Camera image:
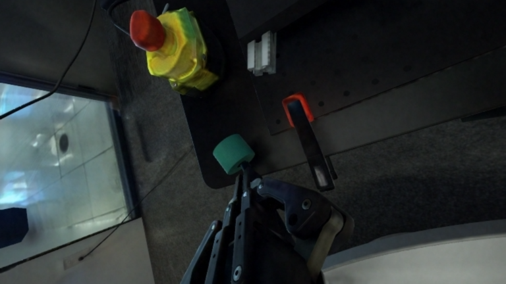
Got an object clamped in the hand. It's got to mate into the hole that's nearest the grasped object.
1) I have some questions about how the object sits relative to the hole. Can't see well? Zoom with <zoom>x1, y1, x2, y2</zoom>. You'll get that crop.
<zoom>190, 100, 290, 200</zoom>
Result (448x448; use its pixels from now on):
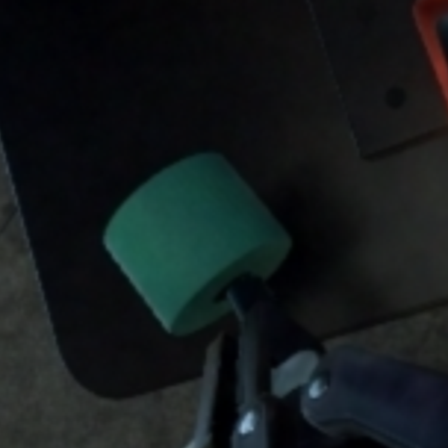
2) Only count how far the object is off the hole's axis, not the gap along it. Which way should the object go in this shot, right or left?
It should go left.
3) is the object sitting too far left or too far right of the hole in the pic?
too far right
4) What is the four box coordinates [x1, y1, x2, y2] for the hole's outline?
[213, 271, 252, 303]
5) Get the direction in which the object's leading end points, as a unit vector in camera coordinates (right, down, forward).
[-0.46, -0.71, 0.54]
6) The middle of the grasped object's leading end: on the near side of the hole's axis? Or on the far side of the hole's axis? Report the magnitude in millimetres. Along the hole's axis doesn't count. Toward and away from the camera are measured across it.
Can't tell exactly from this view: somewhere between 2.0 mm to the near side and 11.0 mm to the far side. I'd look again from closer, or from another side.
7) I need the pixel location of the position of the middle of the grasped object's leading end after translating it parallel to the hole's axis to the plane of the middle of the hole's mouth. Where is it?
[240, 281]
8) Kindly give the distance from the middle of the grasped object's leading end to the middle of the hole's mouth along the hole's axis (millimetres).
1.9
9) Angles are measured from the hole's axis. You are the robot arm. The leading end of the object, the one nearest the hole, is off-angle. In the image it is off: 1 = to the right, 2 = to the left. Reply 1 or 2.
1
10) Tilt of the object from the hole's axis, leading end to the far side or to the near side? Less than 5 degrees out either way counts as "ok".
Far side
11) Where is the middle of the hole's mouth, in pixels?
[232, 287]
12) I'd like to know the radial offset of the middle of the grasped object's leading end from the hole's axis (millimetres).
2.4
